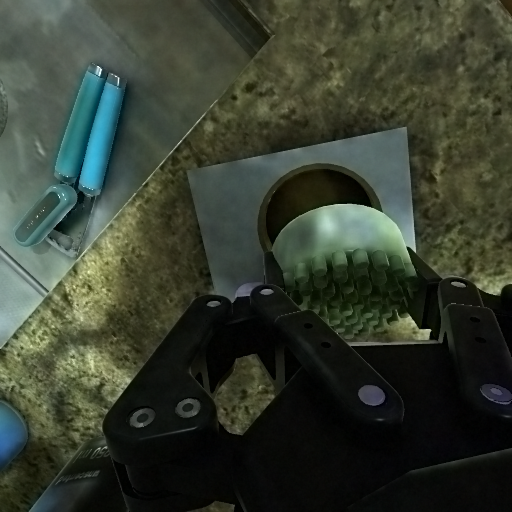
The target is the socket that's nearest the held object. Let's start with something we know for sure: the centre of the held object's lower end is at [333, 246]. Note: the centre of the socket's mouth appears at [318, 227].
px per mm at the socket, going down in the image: 1.8

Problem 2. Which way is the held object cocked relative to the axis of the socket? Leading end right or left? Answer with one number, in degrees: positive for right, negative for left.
-7.7

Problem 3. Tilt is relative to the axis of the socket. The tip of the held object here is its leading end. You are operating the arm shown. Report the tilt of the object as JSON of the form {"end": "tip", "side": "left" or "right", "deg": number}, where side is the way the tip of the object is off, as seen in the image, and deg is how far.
{"end": "tip", "side": "left", "deg": 7.7}
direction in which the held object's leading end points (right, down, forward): [-0.01, -0.78, 0.63]
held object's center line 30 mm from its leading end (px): [343, 298]

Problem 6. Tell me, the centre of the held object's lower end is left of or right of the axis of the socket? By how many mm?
right, 6.8 mm

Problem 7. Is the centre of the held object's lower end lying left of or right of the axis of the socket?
right

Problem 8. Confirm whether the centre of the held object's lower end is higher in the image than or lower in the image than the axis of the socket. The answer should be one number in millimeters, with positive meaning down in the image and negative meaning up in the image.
4.2

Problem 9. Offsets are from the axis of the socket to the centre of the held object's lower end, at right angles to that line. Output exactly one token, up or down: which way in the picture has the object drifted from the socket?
down
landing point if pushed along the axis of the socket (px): [330, 235]

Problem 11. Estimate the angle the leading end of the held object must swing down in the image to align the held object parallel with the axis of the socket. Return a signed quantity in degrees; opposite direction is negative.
34.4

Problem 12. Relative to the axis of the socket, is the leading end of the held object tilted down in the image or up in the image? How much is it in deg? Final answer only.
up, 34.4°
